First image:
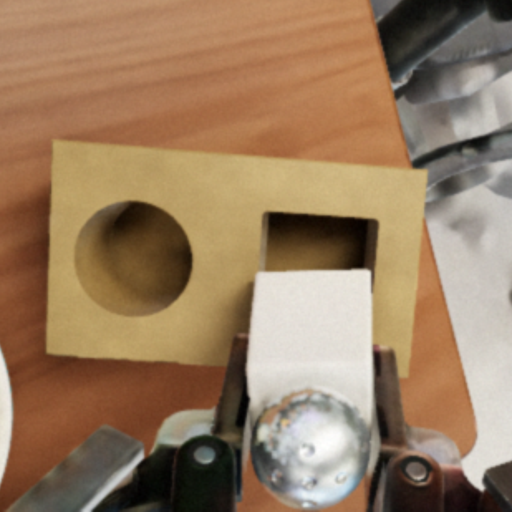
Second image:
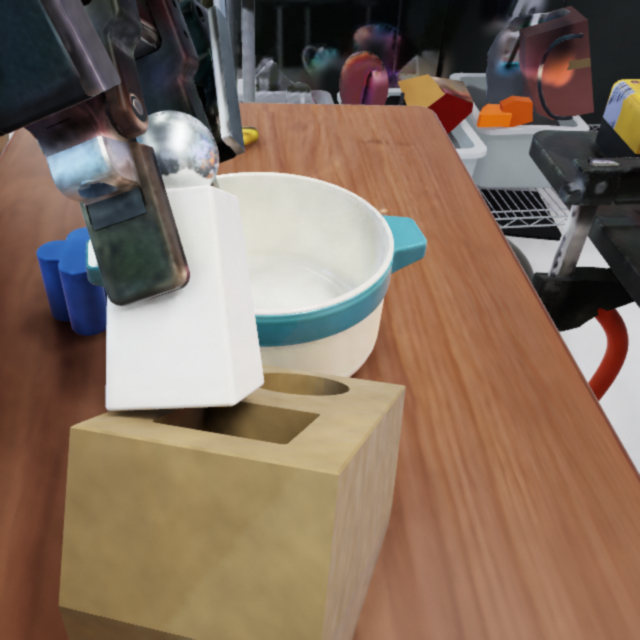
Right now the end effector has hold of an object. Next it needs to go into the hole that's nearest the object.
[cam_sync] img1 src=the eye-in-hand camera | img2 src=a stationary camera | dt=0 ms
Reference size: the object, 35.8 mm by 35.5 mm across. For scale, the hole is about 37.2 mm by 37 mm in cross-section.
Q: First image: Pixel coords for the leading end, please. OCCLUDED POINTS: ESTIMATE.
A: [314, 323]
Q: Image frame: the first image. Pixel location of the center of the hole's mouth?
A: [316, 272]
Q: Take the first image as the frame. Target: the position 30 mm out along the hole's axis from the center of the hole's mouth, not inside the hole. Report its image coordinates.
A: [318, 289]
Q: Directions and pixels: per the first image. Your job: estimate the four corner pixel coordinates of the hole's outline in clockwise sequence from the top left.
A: [262, 210], [379, 219], [369, 333], [254, 325]
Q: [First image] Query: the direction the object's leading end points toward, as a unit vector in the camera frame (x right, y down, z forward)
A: [-0.02, -0.28, 0.96]
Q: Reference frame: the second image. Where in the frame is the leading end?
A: [190, 397]
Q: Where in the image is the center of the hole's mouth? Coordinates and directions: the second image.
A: [241, 417]
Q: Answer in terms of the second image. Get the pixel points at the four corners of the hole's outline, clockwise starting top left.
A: [149, 421], [206, 396], [321, 414], [286, 445]
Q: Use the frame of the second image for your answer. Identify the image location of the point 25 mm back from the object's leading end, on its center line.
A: [183, 309]
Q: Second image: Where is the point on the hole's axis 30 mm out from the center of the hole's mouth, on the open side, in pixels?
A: [251, 311]
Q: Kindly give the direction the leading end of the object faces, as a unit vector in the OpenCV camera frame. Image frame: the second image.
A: [0.07, 1.00, 0.06]
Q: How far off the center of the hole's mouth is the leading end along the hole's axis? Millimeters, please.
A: 3.5 mm
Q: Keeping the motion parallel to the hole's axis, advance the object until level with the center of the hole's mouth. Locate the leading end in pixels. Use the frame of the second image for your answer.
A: [189, 409]
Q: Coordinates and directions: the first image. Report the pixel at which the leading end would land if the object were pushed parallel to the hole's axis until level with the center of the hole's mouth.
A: [314, 320]
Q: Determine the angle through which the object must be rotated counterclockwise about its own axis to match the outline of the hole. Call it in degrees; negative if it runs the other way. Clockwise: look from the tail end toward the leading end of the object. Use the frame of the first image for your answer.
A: -6
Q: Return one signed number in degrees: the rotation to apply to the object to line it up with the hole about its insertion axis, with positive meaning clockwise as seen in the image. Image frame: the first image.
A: 6
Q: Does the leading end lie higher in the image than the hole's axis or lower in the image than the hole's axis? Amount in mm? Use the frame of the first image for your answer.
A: 15.5 mm lower
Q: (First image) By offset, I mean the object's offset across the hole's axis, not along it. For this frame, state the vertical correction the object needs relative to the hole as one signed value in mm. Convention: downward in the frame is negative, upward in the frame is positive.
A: +15.5 mm
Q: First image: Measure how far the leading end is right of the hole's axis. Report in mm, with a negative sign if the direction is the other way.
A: -0.8
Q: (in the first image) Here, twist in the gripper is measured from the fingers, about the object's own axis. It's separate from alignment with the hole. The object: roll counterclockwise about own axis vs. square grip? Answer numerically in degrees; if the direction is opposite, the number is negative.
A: 7
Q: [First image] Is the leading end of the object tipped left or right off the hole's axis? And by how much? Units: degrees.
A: 1° right
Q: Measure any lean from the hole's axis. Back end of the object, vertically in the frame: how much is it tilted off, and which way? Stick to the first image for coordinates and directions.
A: 10°, down
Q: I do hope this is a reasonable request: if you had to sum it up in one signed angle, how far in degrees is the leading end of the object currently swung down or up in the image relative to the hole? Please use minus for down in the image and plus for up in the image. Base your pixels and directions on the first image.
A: +10°
